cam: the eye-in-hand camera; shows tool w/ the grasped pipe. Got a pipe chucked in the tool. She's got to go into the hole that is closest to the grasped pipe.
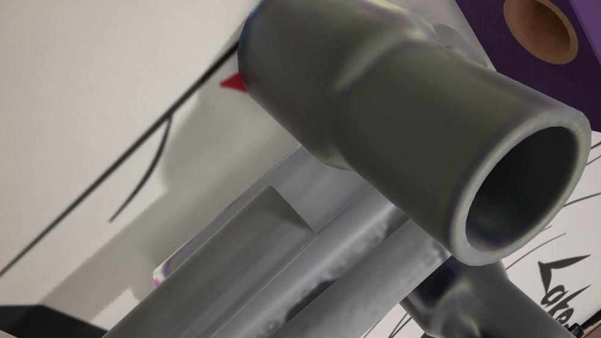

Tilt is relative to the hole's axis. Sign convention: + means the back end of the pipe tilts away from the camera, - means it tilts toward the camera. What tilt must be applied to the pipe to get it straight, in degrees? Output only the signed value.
+2

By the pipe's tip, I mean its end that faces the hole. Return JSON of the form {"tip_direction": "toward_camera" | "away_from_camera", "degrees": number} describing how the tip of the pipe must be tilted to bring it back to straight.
{"tip_direction": "toward_camera", "degrees": 2}

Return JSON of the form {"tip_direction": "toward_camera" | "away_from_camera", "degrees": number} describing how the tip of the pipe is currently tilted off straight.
{"tip_direction": "away_from_camera", "degrees": 2}

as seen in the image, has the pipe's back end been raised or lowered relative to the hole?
it's been lowered.

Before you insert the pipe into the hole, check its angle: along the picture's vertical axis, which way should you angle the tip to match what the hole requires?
Down

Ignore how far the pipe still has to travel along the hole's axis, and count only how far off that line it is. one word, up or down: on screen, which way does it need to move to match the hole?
down

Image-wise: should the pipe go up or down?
Down

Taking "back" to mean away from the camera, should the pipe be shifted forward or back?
back

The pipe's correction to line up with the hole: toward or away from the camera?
Away
